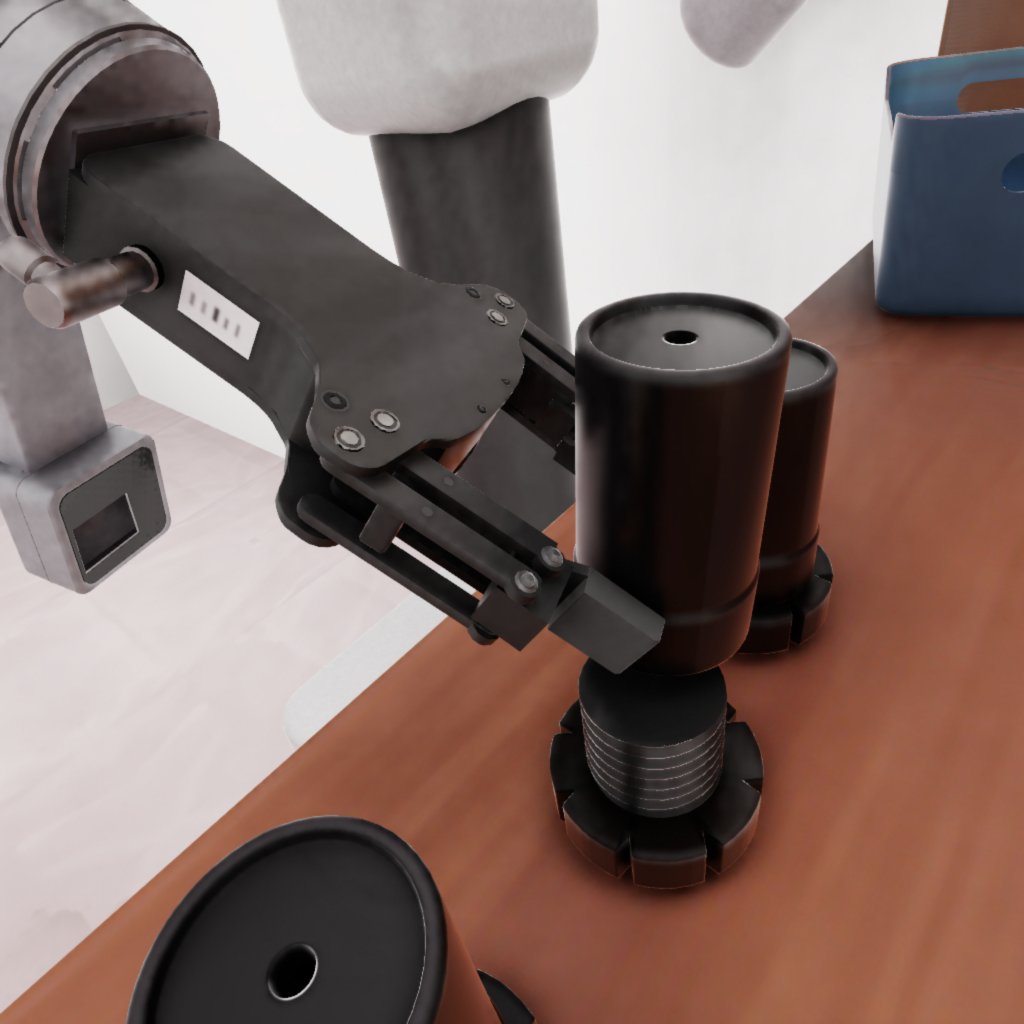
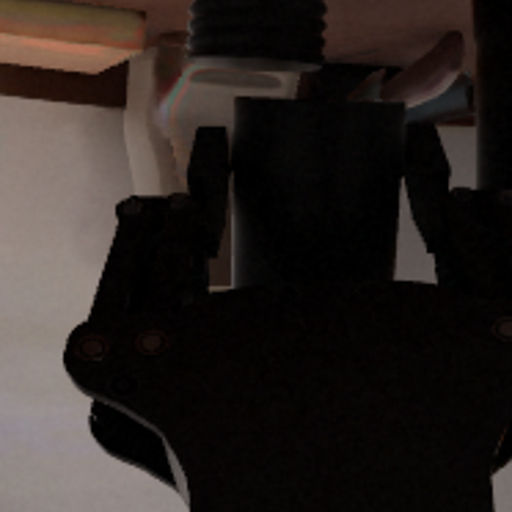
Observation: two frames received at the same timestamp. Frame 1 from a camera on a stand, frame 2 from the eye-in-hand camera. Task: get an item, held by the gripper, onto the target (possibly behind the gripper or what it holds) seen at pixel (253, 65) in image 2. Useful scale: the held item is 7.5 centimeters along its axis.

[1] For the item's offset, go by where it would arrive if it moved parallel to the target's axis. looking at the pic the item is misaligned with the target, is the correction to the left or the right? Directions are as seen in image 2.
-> to the left
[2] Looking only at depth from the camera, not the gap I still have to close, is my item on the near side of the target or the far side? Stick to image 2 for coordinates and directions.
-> It's on the near side.
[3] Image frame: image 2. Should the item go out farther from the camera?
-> Yes
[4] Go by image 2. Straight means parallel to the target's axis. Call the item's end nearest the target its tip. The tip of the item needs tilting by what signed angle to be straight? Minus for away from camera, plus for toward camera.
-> -3.5°
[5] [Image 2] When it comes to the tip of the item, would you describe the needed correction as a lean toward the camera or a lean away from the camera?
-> Away
